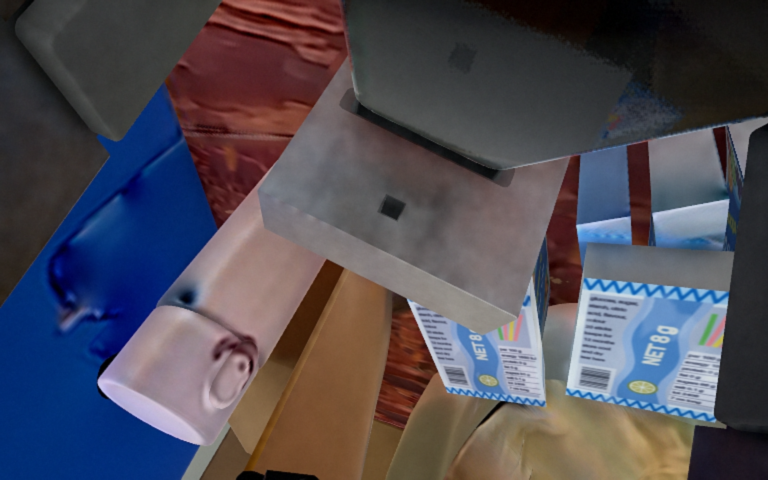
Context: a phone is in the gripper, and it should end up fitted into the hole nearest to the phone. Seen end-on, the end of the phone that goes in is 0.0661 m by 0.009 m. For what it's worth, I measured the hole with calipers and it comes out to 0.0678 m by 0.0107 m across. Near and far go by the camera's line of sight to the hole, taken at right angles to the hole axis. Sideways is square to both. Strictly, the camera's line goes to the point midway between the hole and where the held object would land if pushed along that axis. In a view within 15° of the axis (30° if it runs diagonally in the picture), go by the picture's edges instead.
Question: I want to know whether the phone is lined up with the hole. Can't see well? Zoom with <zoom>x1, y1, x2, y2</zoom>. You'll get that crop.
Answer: <zoom>270, 0, 600, 330</zoom>
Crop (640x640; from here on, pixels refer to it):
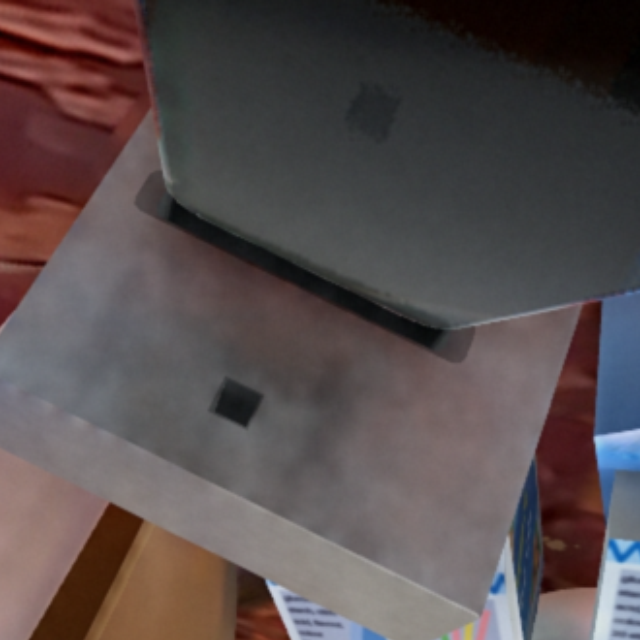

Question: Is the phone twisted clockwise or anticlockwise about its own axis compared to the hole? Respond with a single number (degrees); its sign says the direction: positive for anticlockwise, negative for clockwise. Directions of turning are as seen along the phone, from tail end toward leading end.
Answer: 2

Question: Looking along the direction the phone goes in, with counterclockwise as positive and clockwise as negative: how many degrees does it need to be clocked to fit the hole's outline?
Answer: -2°

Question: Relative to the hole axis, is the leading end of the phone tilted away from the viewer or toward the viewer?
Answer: away

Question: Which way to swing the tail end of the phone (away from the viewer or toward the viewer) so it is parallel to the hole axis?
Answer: away
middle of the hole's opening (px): (306, 265)
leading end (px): (313, 250)
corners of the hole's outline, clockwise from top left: (174, 178), (457, 316), (441, 354), (152, 213)
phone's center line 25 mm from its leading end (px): (336, 223)
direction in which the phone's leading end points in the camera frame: [-0.06, -0.05, 1.00]
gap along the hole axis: 5.3 mm
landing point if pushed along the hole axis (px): (306, 265)
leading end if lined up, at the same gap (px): (312, 250)
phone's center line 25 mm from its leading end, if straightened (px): (349, 169)
